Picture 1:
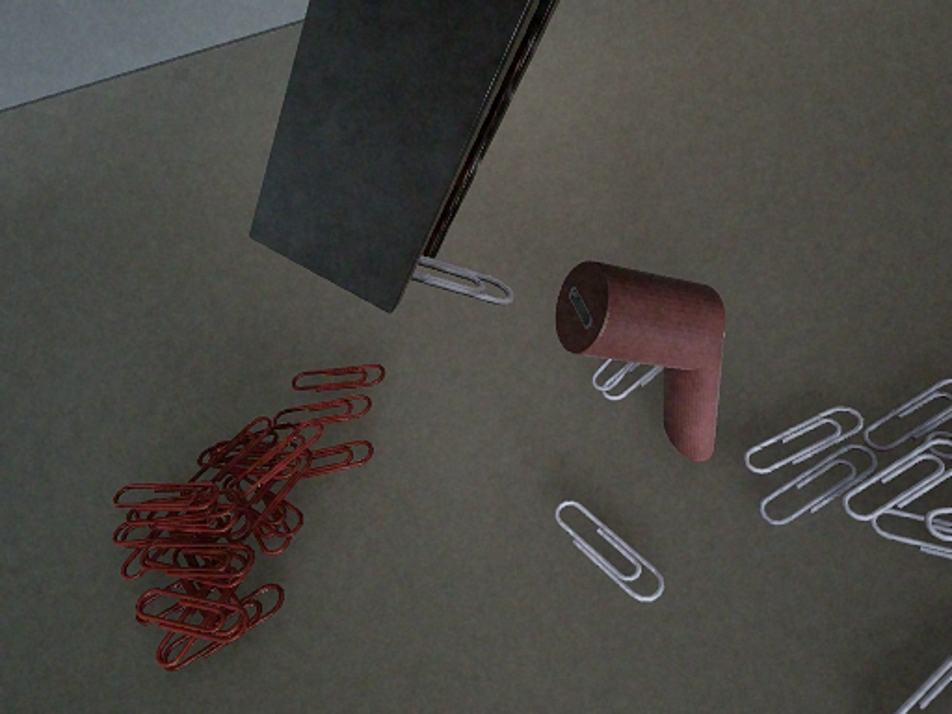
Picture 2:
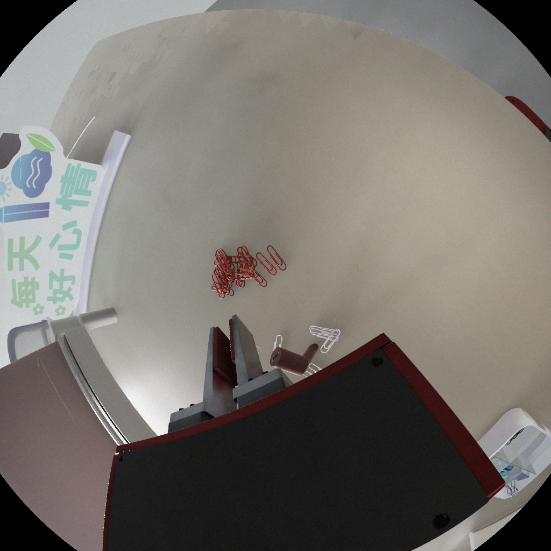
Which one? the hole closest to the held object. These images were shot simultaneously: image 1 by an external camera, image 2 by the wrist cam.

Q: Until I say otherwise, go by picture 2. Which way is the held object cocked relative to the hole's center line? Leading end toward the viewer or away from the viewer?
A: away

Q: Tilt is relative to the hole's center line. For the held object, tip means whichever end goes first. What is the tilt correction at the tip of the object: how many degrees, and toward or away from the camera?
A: 6° toward the camera

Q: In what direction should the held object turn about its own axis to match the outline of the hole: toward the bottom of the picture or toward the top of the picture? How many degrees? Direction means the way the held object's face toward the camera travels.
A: 3° down

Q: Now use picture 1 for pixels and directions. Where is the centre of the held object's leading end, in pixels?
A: (513, 296)

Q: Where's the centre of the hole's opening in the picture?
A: (580, 307)

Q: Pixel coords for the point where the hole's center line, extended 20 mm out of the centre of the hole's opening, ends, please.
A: (484, 290)

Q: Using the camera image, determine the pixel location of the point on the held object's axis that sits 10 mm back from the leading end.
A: (462, 281)

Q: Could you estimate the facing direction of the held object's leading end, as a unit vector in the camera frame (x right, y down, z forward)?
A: [0.90, 0.23, 0.36]

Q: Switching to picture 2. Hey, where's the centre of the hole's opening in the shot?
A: (275, 356)

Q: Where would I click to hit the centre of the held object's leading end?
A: (260, 351)

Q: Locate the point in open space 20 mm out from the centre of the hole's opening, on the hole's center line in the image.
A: (254, 348)

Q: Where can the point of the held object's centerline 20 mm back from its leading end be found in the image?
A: (239, 341)

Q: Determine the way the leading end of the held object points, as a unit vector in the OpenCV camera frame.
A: [0.77, 0.51, 0.38]

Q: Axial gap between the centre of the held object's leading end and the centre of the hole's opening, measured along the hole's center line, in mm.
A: 14 mm

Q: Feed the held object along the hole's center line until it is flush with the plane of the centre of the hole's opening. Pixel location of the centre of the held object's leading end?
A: (275, 356)

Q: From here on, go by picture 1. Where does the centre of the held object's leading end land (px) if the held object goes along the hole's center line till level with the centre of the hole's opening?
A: (580, 307)
